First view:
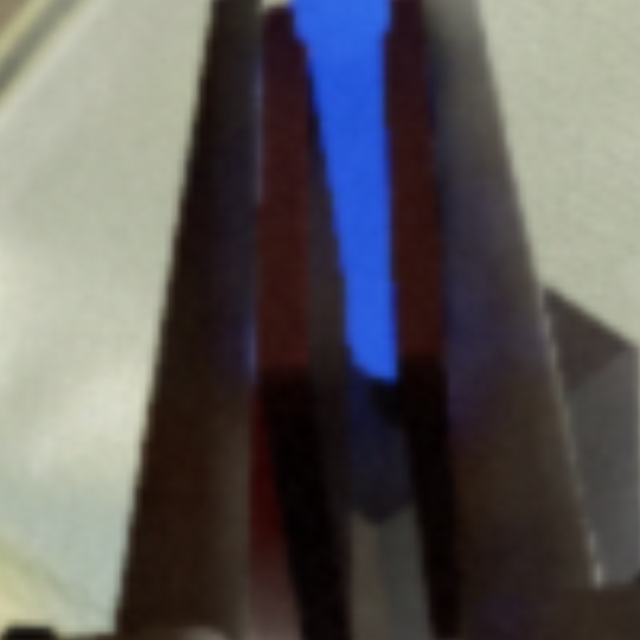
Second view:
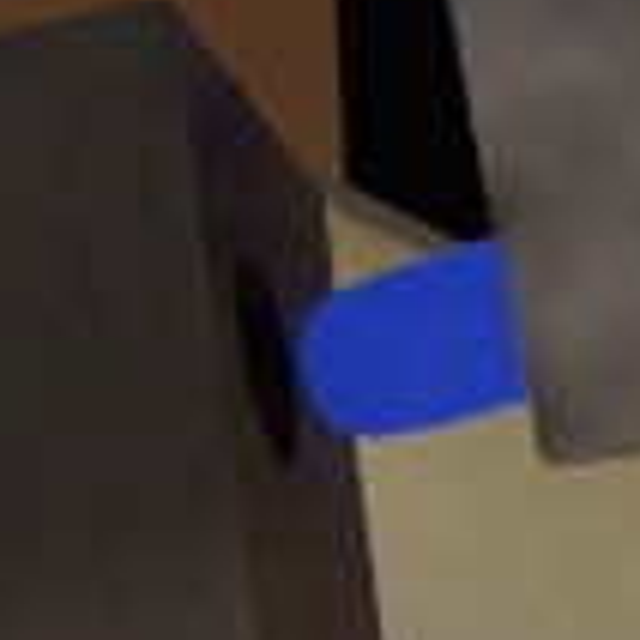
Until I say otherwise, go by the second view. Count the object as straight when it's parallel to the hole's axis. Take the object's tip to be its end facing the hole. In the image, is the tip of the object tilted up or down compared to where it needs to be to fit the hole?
down
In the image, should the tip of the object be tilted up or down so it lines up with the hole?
up
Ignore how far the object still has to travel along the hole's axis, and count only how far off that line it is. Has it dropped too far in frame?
Yes
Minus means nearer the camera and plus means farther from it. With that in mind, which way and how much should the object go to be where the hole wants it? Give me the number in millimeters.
-3.1 mm
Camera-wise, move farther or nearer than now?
Nearer
